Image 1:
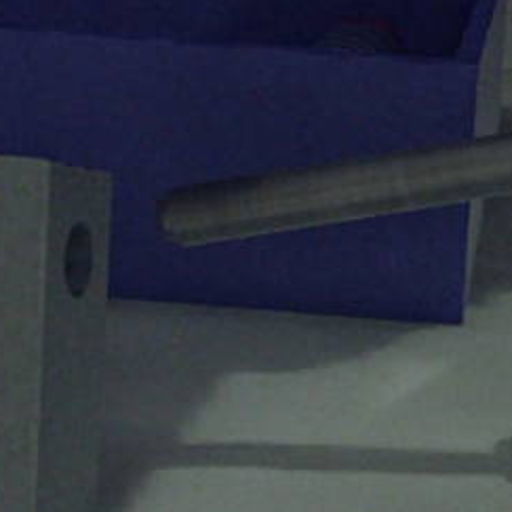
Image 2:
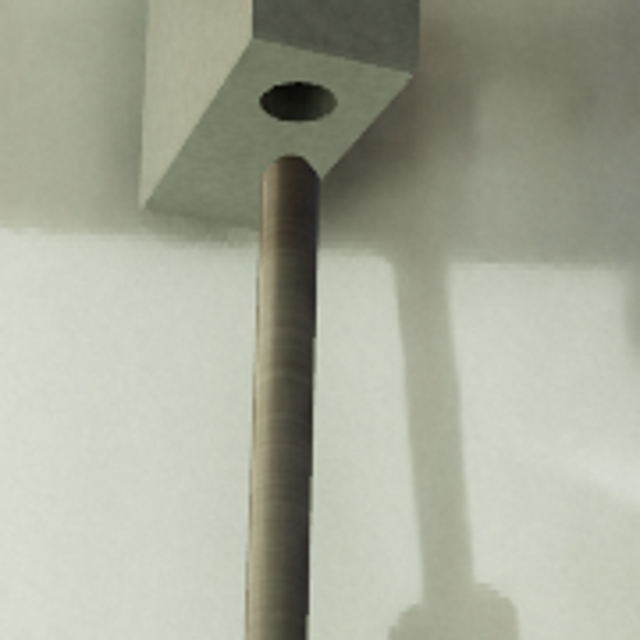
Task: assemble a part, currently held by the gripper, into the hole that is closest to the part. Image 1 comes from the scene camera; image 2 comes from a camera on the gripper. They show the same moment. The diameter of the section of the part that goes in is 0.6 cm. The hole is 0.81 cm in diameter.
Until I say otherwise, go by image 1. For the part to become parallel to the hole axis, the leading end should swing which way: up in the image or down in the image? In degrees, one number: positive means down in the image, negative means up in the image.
-14
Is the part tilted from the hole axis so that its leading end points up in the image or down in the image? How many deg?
Down, 14 degrees
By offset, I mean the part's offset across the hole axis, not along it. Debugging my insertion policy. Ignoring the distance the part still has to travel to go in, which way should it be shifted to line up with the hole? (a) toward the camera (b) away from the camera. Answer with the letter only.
b
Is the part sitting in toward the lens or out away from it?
in
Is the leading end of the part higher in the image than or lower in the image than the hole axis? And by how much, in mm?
Higher, 5 mm
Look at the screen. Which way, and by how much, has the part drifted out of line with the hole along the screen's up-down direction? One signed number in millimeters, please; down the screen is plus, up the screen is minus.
-5 mm
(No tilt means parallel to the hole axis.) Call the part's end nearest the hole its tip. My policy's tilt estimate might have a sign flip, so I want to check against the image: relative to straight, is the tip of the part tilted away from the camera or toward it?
The tip is tilted away from the camera.
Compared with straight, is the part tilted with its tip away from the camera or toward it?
It's tilted with its tip away from the camera.
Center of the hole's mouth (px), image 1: [78, 260]
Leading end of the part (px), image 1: [162, 219]
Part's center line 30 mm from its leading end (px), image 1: [446, 173]
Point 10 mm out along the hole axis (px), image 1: [172, 268]
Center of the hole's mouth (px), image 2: [298, 102]
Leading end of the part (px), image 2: [291, 166]
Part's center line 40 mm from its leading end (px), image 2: [279, 524]
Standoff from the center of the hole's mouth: 9 mm
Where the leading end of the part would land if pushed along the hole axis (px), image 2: [295, 74]
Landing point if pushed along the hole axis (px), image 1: [72, 211]
